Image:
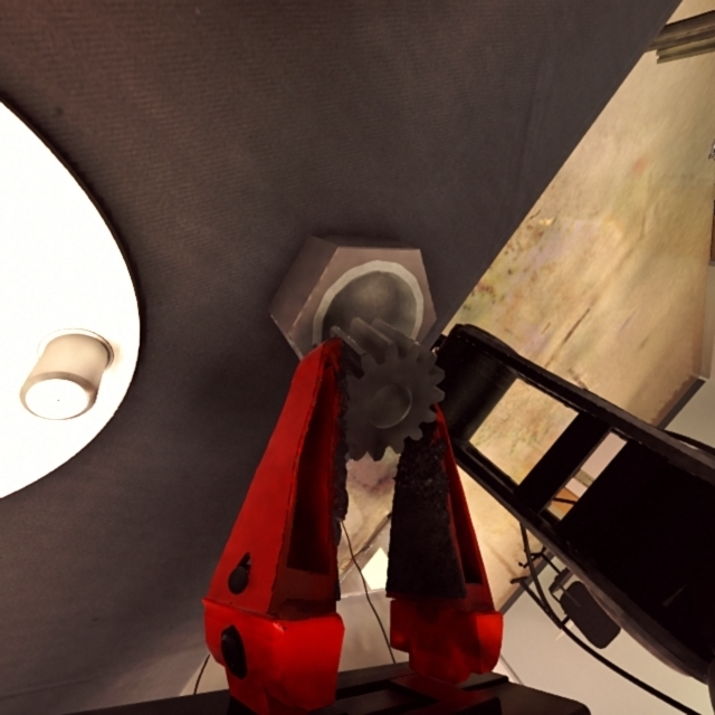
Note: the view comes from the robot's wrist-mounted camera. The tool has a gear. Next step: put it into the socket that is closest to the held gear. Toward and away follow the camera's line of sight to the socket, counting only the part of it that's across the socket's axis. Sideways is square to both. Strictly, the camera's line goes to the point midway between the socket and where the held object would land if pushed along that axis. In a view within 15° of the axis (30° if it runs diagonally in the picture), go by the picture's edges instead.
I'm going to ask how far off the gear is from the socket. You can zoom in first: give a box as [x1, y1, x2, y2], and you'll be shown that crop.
[180, 230, 490, 540]
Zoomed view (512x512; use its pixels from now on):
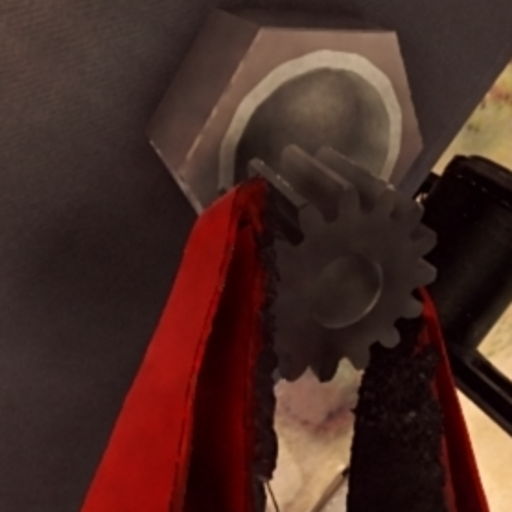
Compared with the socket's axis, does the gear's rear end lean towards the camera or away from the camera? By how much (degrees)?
Towards, 7°
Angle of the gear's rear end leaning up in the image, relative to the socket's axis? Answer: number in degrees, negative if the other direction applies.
0
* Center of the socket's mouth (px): [317, 159]
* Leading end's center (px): [291, 234]
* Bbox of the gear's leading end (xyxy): [201, 144, 372, 314]
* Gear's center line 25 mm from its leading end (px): [346, 291]
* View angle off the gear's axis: 36°
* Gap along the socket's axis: 10 mm
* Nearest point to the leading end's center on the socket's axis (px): [340, 175]
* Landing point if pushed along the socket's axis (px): [272, 214]
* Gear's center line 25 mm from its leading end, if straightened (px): [355, 297]
